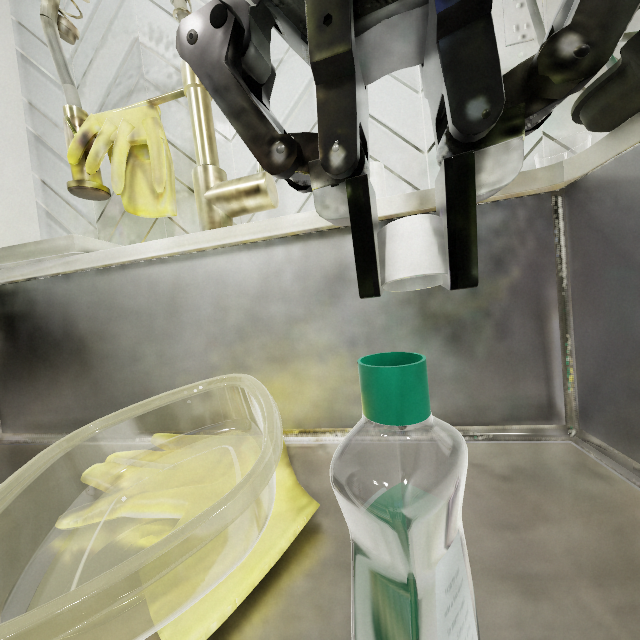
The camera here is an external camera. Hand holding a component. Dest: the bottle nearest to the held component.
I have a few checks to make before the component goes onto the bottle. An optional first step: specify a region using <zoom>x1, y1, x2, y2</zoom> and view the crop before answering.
<zoom>340, 190, 550, 400</zoom>
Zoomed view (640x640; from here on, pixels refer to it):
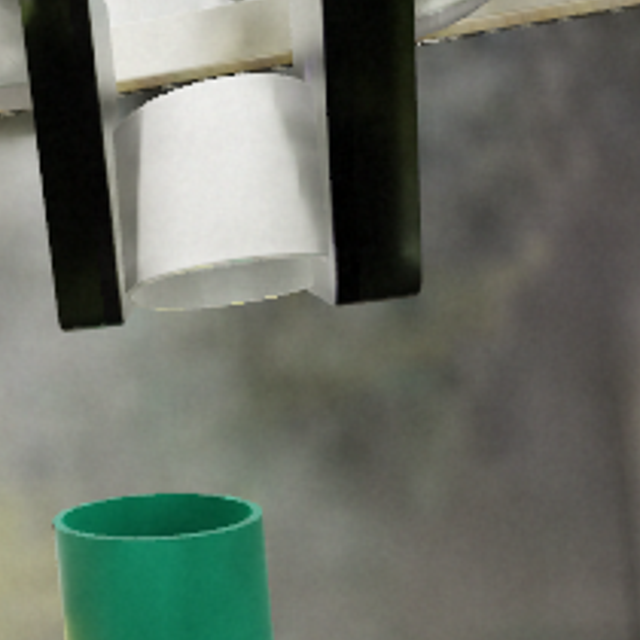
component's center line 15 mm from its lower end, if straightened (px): (216,148)
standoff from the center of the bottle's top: 22.2 mm
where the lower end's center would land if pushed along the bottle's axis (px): (246,485)
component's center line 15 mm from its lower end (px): (213,155)

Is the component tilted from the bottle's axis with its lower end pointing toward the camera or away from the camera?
toward
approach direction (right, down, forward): [0.11, 0.99, 0.05]
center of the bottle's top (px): (153,513)
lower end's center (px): (228,286)
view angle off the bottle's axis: 77.1°

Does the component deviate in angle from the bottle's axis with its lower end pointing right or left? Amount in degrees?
right, 0.8°

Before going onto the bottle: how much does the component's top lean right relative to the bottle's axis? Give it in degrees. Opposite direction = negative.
-0.8

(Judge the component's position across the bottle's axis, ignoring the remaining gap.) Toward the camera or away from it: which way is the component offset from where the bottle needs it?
Away
